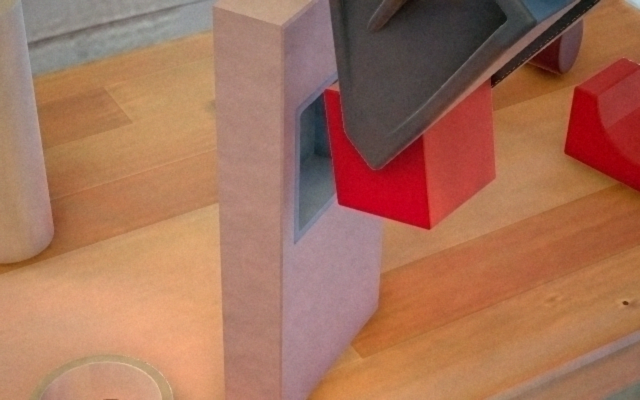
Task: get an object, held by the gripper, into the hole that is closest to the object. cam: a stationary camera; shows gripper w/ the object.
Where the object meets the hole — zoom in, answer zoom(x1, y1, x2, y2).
zoom(210, 0, 550, 340)
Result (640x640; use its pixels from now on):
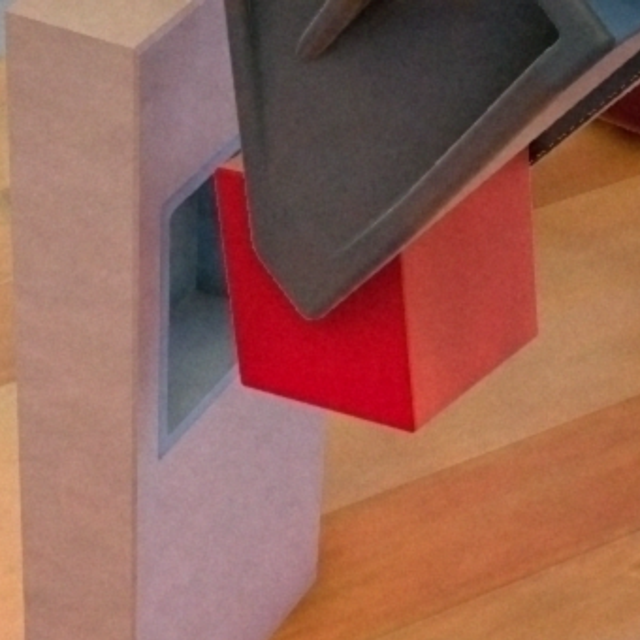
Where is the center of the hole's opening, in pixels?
[229, 268]
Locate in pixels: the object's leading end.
[293, 235]
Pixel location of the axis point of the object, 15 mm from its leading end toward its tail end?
[386, 257]
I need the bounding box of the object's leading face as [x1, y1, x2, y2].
[210, 85, 367, 386]
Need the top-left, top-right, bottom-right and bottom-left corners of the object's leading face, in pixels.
[210, 167], [348, 85], [367, 296], [238, 386]
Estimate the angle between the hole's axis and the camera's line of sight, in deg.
68°
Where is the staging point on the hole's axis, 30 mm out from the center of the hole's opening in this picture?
[431, 334]
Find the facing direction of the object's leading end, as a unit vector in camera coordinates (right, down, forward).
[-0.77, -0.23, 0.60]
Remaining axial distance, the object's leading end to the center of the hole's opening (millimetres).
10.0 mm
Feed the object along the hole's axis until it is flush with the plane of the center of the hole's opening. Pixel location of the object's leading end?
[226, 214]
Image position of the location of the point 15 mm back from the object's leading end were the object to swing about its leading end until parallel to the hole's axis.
[397, 268]
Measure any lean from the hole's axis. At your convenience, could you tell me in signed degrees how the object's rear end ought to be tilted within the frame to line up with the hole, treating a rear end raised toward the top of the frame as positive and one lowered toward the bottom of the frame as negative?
-3°
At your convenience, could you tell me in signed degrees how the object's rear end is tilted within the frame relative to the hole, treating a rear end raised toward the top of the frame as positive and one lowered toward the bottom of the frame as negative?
+3°
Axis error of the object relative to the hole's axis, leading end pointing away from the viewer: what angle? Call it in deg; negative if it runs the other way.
15
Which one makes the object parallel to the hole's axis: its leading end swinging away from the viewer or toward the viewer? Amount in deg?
Toward, 15°
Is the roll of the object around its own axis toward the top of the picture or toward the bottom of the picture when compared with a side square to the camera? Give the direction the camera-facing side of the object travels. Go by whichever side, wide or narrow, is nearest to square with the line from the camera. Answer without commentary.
Down
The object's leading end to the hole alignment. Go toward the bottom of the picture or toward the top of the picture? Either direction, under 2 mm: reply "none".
Down
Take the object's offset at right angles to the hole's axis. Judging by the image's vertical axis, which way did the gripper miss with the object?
Up
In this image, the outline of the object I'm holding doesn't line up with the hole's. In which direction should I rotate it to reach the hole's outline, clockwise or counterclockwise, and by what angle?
Counterclockwise, 2°.
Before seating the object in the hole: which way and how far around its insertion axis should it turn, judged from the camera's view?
counterclockwise 2°
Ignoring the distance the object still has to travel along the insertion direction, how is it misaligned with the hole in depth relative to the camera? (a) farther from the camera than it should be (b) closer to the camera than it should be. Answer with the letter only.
b
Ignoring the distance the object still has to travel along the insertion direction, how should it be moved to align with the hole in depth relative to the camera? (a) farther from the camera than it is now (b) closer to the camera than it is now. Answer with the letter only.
a
